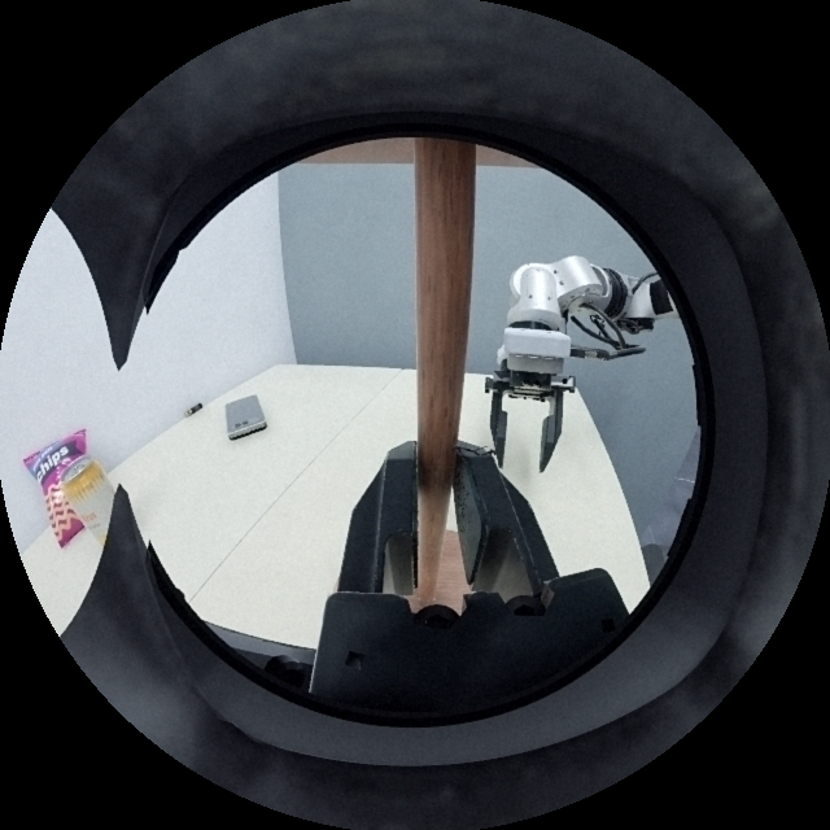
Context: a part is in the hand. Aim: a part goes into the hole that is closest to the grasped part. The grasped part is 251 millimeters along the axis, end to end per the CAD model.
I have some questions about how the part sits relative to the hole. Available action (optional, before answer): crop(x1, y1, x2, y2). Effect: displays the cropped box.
crop(380, 520, 510, 650)
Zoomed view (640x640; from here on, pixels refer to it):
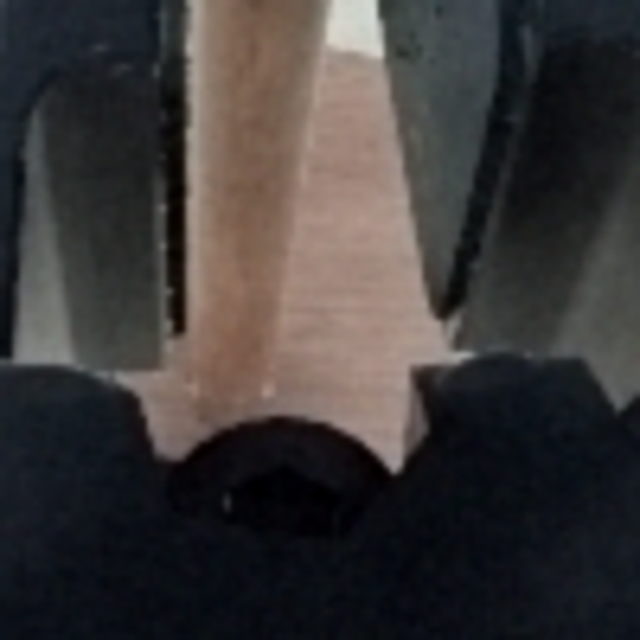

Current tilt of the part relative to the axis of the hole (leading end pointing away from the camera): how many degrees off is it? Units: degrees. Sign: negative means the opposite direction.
+11

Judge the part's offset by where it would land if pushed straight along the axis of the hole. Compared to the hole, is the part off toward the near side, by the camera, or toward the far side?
Toward the far side, 1.8 mm.

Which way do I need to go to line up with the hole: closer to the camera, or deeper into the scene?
Closer to the camera.

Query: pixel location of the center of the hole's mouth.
(230, 389)

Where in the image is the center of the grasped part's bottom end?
(231, 368)

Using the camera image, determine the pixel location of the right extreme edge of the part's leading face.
(272, 366)

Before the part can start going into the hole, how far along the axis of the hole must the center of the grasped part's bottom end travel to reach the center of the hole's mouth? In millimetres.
4.0 mm

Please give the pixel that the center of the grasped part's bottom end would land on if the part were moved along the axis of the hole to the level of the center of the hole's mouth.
(232, 379)
